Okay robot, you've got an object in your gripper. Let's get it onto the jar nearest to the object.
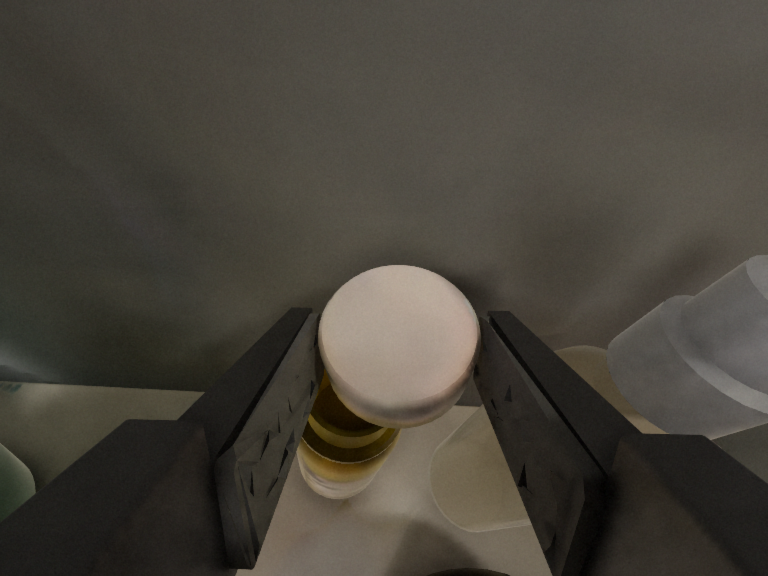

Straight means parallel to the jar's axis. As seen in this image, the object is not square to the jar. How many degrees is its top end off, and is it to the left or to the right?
9 degrees, to the left
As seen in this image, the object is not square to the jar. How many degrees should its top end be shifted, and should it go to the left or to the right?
9 degrees, to the right
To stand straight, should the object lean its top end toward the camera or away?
away
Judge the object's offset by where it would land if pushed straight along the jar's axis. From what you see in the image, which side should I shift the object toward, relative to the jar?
The left
